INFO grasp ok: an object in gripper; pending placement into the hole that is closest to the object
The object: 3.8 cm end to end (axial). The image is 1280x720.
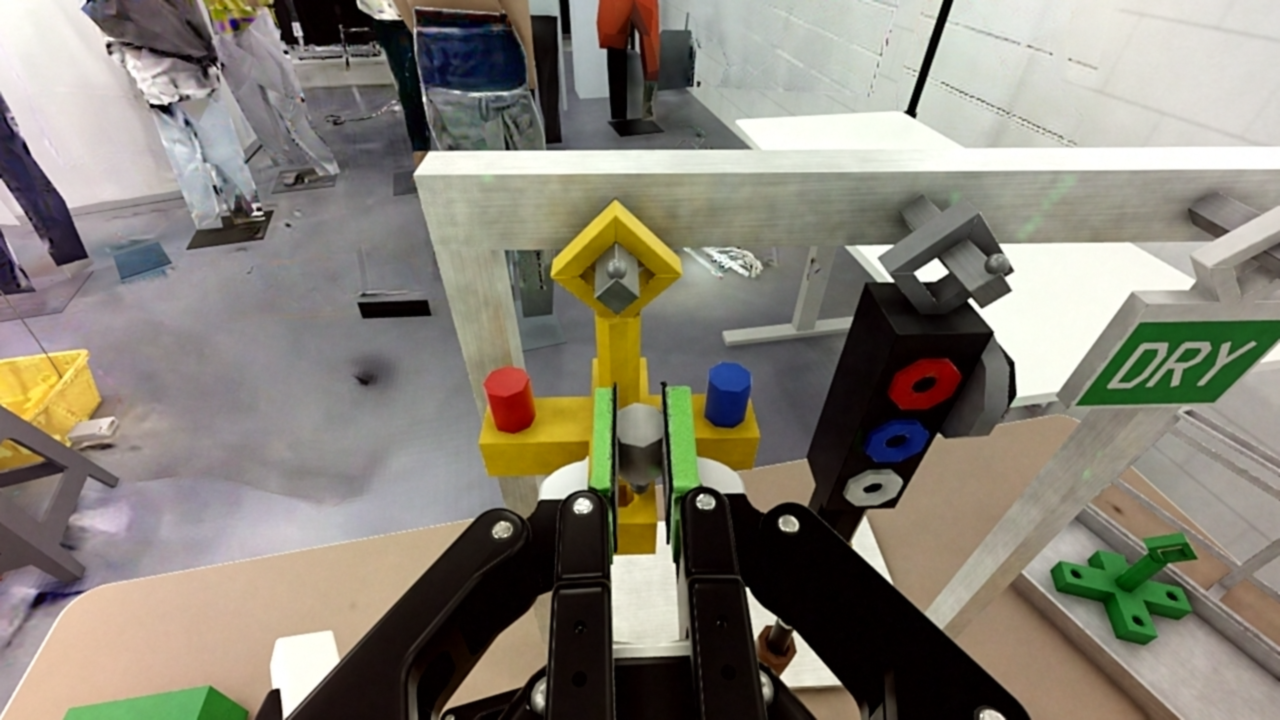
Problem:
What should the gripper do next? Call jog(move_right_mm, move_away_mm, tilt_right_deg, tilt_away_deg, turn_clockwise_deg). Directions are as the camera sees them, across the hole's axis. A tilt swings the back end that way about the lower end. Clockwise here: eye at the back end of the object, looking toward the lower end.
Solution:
jog(-6.3, 0.2, 1, 4, 0)
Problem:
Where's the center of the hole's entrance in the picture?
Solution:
(621, 493)
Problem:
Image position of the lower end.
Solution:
(639, 491)
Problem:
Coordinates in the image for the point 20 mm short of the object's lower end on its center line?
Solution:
(639, 458)
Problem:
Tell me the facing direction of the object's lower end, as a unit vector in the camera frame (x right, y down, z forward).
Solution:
[0.00, 0.70, 0.71]
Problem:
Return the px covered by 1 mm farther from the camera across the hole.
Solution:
2.4
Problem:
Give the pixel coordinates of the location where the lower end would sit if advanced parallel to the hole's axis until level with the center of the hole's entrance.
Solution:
(639, 493)
